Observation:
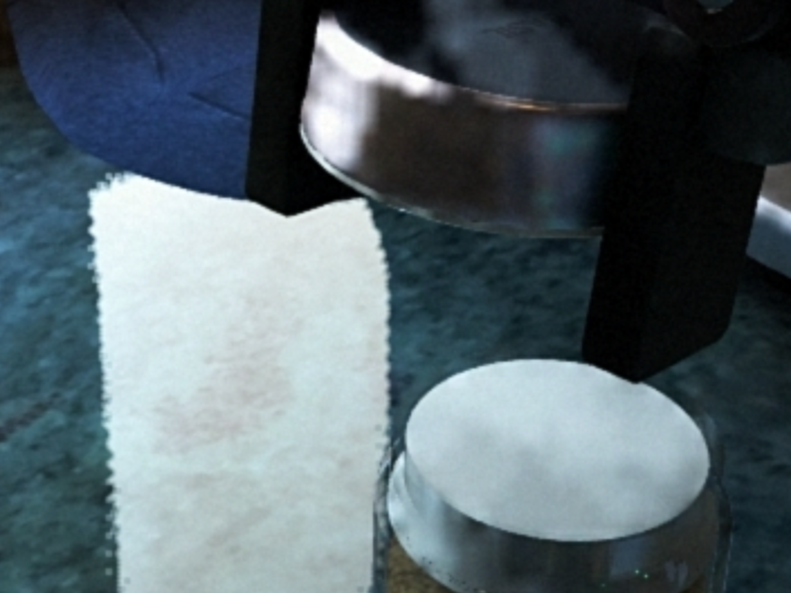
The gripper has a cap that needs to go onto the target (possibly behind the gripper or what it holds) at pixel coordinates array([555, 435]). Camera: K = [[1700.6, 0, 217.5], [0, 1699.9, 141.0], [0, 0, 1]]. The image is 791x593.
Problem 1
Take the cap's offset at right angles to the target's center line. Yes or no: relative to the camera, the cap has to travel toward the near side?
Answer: Yes
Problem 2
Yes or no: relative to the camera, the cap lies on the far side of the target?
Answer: Yes
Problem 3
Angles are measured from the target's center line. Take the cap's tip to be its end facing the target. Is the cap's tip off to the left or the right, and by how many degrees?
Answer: The left, 7°
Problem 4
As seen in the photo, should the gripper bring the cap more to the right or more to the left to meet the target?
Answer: It should bring it more to the right.
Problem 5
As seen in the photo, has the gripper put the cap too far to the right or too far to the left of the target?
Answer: It has put it too far to the left.
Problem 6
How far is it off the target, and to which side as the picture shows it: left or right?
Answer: 9.2 mm to the left
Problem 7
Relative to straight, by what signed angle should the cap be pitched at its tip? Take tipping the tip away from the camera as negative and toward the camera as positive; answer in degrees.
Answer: -3°
